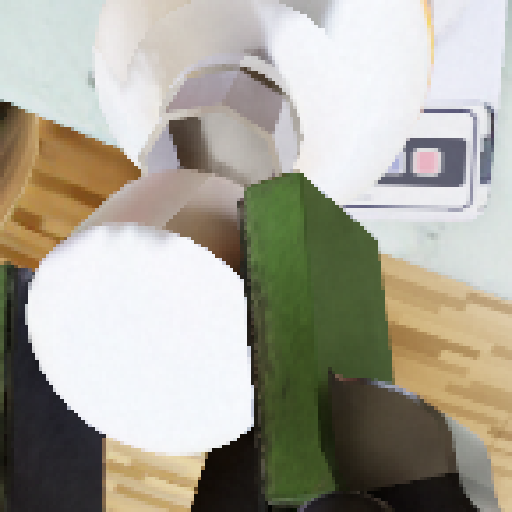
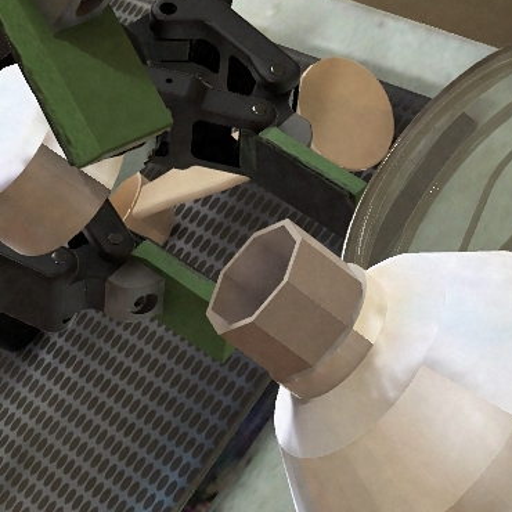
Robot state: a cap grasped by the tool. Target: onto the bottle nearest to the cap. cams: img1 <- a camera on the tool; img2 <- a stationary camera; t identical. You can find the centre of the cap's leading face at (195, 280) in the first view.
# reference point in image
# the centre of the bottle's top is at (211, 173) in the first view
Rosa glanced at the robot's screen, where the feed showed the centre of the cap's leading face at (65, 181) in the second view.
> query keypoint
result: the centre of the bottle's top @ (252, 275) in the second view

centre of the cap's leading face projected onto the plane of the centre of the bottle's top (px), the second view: (225, 299)

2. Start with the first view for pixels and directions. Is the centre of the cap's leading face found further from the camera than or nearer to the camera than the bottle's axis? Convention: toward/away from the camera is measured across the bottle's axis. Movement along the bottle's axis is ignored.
nearer

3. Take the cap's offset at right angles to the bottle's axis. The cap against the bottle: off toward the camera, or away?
toward the camera
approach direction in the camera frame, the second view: [0.70, 0.56, 0.45]
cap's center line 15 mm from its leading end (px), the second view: (8, 143)
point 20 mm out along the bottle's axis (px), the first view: (188, 229)
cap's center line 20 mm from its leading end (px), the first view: (140, 352)

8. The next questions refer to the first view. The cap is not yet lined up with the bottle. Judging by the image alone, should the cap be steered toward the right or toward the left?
Toward the left

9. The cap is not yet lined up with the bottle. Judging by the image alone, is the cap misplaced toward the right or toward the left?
Toward the right
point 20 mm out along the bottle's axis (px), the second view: (178, 221)

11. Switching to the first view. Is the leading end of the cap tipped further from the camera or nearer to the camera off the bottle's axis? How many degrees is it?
further, 2 degrees

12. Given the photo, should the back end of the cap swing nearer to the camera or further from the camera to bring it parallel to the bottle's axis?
further
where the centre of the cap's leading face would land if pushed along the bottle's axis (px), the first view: (243, 149)

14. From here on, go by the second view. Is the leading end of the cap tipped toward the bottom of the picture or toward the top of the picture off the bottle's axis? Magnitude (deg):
up, 2 degrees

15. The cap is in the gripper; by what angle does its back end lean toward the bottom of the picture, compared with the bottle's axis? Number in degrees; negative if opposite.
2
